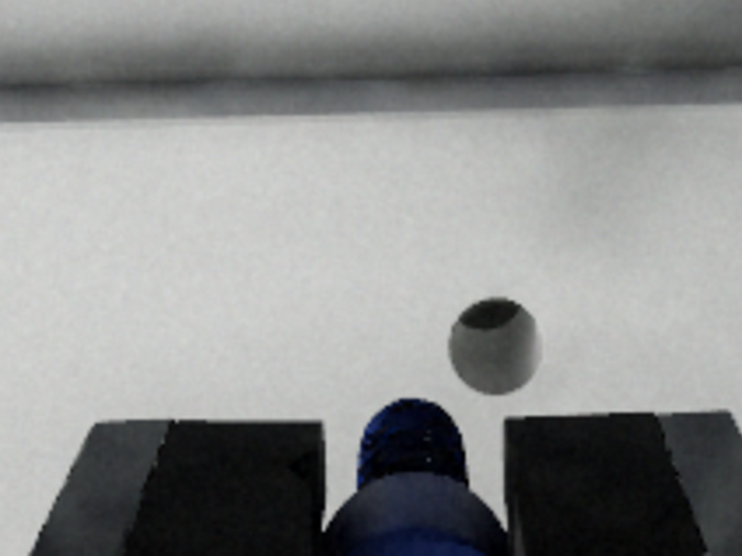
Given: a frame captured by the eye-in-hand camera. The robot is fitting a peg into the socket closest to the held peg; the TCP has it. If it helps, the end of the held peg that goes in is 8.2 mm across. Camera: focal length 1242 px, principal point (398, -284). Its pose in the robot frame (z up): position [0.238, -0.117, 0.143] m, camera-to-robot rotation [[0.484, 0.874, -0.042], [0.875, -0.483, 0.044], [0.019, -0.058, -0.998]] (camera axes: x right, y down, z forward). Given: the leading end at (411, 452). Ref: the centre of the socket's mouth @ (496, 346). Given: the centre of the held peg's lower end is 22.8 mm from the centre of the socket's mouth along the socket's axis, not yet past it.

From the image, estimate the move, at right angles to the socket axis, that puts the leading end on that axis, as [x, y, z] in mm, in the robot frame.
[6.1, 6.8, 0.0]

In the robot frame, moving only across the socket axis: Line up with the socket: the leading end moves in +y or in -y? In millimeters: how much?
+y, 6.8 mm

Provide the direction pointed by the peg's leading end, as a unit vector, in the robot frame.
[0.12, -0.05, -0.99]

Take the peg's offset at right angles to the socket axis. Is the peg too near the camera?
Yes

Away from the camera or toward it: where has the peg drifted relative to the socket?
Toward it

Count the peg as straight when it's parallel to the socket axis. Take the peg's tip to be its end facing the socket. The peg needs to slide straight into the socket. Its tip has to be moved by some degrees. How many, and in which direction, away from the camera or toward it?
7.4 degrees, toward the camera.

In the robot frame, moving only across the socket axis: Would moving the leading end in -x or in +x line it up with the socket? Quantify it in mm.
+x, 6.1 mm

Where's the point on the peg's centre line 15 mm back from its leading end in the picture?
(413, 541)

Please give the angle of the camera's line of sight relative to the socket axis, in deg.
24.1°

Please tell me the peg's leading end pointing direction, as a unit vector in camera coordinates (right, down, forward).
[0.00, 0.19, 0.98]

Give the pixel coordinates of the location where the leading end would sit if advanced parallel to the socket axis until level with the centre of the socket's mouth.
(404, 326)

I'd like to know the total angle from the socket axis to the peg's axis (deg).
7.4°
